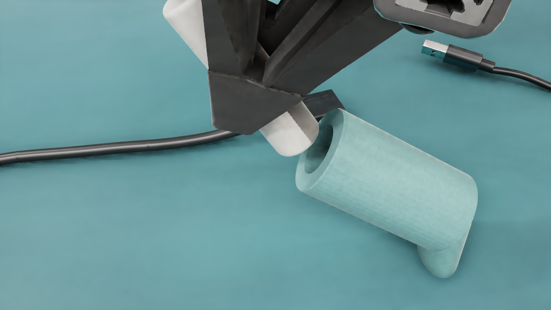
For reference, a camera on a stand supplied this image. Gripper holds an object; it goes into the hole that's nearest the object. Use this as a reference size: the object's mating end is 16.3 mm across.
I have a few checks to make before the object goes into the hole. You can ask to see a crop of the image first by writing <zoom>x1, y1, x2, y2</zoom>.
<zoom>270, 90, 370, 190</zoom>
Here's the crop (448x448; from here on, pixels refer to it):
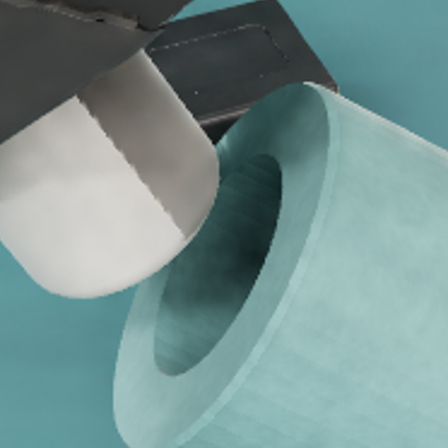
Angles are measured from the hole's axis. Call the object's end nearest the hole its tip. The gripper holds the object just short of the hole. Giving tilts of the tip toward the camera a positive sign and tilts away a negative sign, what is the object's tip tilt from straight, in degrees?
-18°
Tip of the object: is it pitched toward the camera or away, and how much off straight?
Away, 18°
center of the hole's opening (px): (216, 264)
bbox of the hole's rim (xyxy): [153, 153, 282, 376]
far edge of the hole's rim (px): (180, 247)
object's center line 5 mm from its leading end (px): (96, 177)
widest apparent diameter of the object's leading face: 221 px
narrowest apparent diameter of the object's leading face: 120 px
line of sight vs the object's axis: 57°
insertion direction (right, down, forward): [0.87, 0.41, 0.27]
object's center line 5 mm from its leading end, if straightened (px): (72, 195)
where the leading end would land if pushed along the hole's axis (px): (214, 264)
